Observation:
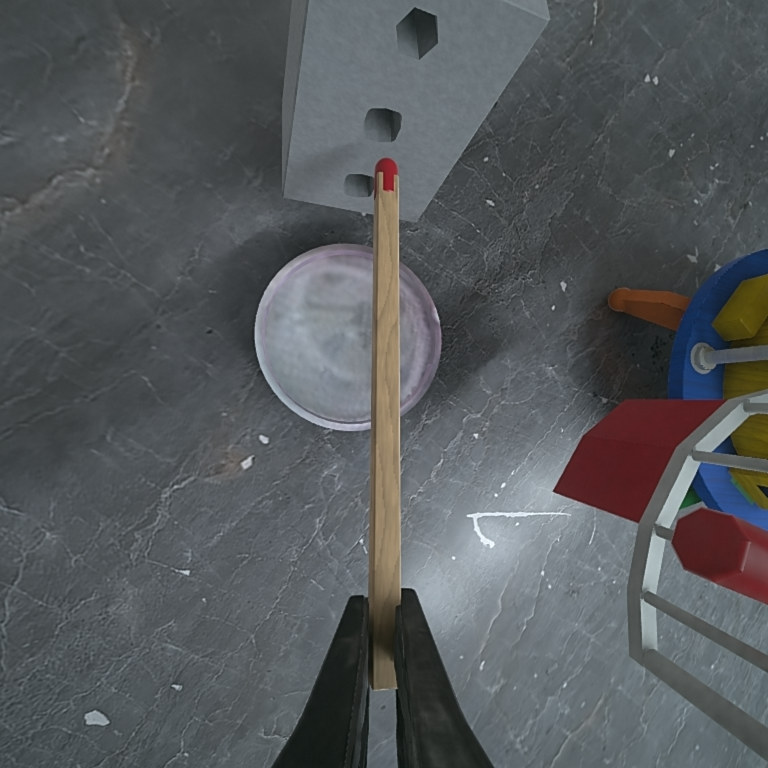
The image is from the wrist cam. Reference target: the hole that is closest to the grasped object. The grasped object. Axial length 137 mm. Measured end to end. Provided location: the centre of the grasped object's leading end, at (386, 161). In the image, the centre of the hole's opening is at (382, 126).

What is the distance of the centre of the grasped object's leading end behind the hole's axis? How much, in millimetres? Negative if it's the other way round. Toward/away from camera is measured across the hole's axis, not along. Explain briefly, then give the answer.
Leading end at (386, 161), hole at (382, 126)
Gap along the axis ≈ 18.1 mm
Pushed straight in, it lands at (382, 114)
Its miss has a component of 11.9 px toward the viewer
Scale that way ≈ 2.82 px/mm
Offset = 11.9 / 2.82 = 4.2 mm
So: -4.2
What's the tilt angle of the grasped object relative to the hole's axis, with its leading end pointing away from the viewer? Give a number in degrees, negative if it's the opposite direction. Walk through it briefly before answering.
If it were straight, the grasped object would be seen about 46° from end-on
It's seen about 44° from end-on
Its back end leans 46 - 44 = 2° toward the viewer, so its leading end points away from the viewer
So: +2
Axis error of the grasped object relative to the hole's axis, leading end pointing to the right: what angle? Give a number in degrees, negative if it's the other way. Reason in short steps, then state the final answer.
Leading end at (386, 161)
50 mm back along its center line: (385, 310)
If it were straight, that would be at (396, 312)
The difference has a component of 11.2 px to the left
At about 3.64 px/mm, that's 11.2 / 3.64 = 3.1 mm
Its back end leans asin(3.1 / 50) = 4° that way, so its leading end points to the right
So: +4
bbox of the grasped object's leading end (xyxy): [376, 153, 395, 169]
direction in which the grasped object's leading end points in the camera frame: [0.01, -0.97, 0.26]
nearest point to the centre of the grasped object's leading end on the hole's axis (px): (385, 172)
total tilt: 4°
